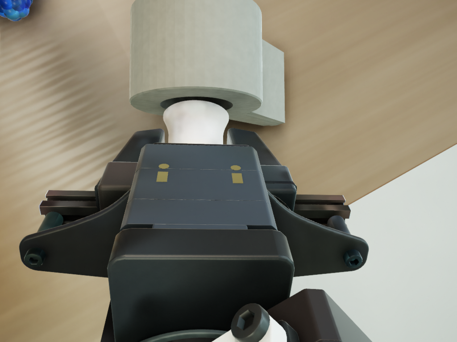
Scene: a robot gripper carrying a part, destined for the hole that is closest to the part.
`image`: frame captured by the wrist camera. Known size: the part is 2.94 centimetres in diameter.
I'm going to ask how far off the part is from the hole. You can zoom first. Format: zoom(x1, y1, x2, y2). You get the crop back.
zoom(130, 60, 270, 200)
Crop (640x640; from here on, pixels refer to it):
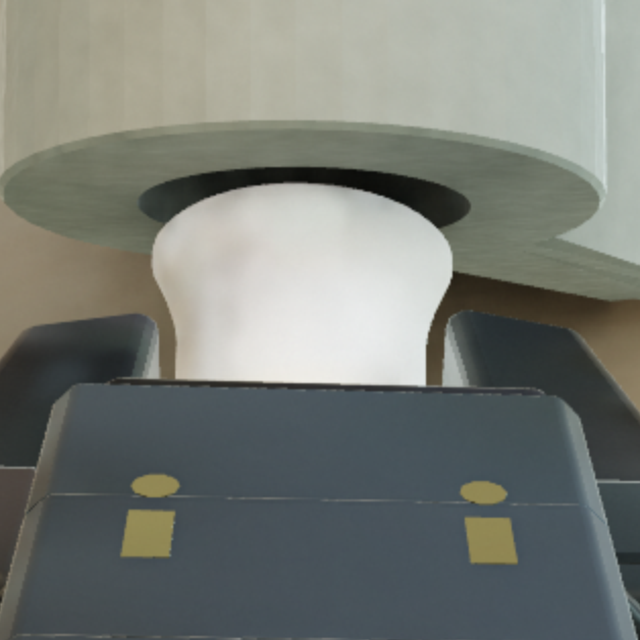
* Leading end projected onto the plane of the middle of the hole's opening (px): [303, 213]
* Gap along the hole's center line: 4.5 mm

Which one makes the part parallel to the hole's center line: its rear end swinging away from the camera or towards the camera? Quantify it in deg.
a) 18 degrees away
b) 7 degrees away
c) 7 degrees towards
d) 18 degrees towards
a

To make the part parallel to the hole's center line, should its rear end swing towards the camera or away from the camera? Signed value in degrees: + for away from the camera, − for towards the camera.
18
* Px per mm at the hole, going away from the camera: 2.3
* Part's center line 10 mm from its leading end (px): [301, 350]
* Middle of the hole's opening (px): [305, 207]

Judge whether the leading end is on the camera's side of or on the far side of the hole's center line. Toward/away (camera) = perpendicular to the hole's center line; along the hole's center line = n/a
Far side

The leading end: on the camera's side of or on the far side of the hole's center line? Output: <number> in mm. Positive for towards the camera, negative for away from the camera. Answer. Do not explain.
-2.5
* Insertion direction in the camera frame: [-0.01, -1.00, 0.07]
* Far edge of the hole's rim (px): [304, 242]

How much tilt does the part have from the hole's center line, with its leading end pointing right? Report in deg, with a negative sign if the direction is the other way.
1
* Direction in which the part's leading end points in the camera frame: [-0.02, -0.93, 0.37]
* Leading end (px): [303, 259]
